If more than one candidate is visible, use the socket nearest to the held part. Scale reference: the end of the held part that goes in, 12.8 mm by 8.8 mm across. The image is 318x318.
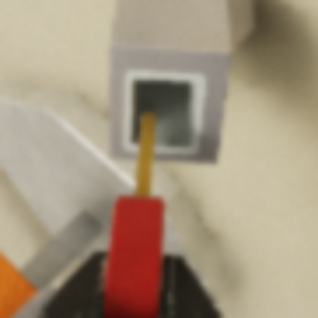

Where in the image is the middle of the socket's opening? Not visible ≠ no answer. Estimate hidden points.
(163, 114)
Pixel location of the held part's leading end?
(148, 124)
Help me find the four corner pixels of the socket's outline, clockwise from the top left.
(132, 78), (198, 82), (192, 147), (130, 144)
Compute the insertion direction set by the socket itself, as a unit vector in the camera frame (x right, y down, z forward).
[-0.03, -0.63, 0.77]
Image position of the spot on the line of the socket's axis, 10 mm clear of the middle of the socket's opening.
(162, 142)
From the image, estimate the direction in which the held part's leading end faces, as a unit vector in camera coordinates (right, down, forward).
[-0.01, -0.66, 0.75]
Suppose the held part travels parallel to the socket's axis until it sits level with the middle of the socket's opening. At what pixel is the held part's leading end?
(148, 121)
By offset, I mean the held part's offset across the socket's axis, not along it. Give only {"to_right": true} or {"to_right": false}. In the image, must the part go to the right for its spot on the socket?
{"to_right": true}
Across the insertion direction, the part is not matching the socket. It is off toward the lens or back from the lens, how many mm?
Back from the lens, 2 mm.
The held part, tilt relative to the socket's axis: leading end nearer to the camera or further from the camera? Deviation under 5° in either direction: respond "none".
none
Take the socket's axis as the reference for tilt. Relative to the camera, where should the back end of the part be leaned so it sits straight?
Toward the camera
